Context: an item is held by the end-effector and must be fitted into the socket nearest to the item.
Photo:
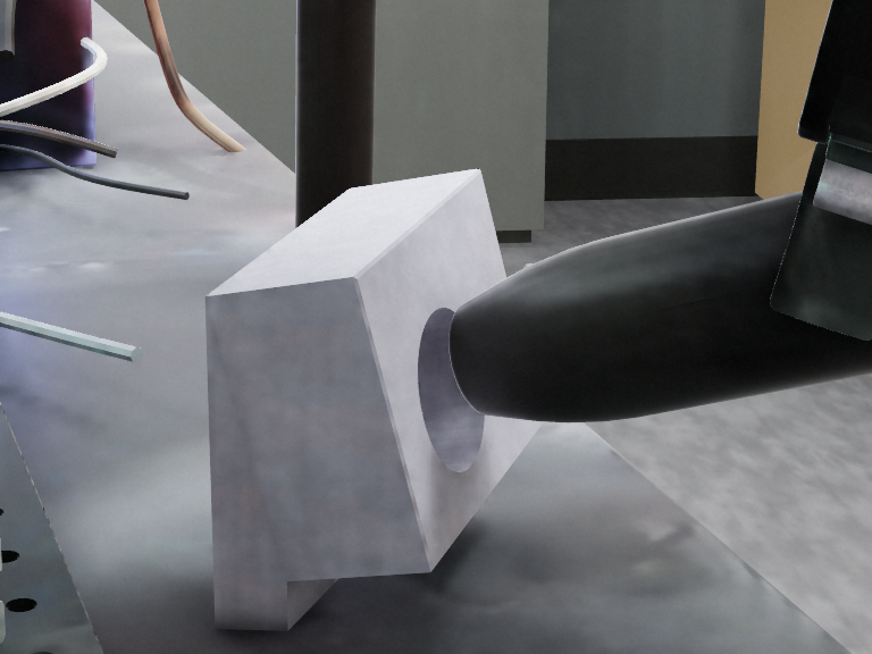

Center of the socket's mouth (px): (452, 389)
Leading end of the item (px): (471, 360)
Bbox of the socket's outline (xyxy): [417, 307, 484, 472]
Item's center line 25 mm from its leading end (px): (571, 339)
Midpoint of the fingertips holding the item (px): (838, 283)
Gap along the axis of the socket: 4.1 mm
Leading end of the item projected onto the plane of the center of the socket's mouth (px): (455, 362)
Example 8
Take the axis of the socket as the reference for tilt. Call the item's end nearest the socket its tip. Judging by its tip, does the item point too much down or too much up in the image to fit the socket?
down
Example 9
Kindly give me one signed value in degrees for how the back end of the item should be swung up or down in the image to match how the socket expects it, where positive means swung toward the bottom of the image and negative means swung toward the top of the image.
+5°
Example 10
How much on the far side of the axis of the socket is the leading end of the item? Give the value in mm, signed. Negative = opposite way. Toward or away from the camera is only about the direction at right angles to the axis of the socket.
+3.1
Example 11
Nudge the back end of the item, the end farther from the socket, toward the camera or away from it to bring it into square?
Away from it
